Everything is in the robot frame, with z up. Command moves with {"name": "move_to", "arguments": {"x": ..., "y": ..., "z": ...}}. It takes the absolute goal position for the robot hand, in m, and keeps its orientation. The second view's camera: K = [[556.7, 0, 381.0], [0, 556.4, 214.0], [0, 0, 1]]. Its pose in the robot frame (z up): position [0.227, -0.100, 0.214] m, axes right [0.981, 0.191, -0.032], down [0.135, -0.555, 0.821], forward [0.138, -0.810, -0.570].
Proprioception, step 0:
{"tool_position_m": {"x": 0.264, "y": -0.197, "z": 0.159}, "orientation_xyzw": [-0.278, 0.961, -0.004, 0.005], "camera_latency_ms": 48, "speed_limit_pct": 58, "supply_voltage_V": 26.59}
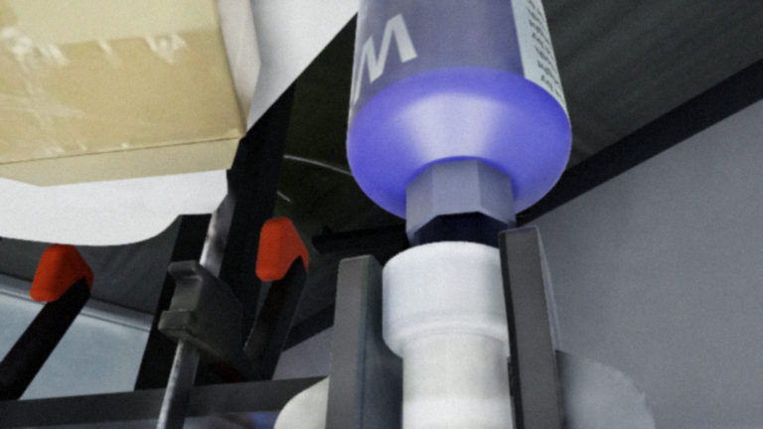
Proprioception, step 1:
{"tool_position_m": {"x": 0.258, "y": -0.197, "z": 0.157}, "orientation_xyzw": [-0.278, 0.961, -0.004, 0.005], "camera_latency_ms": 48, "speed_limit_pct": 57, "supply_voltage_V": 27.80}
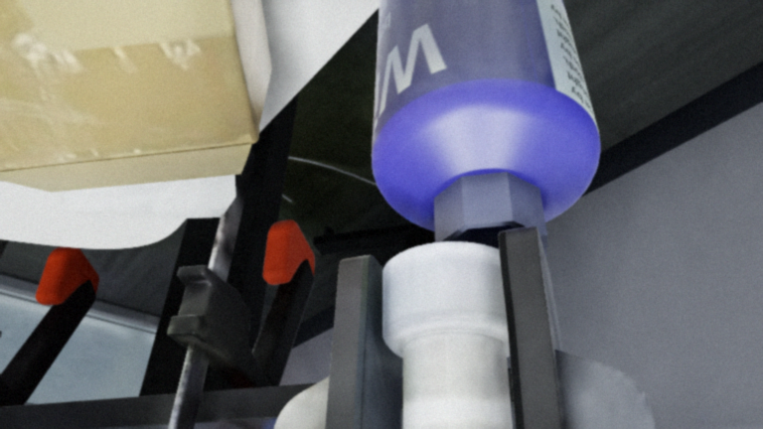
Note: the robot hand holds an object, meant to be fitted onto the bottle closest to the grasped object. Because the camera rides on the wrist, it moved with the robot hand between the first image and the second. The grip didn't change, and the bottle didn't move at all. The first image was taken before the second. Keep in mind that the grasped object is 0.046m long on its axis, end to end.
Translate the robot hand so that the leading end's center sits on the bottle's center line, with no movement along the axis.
{"name": "move_to", "arguments": {"x": 0.265, "y": -0.190, "z": 0.157}}
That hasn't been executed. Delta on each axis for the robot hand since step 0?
{"x": -0.006, "y": 0.000, "z": -0.002}
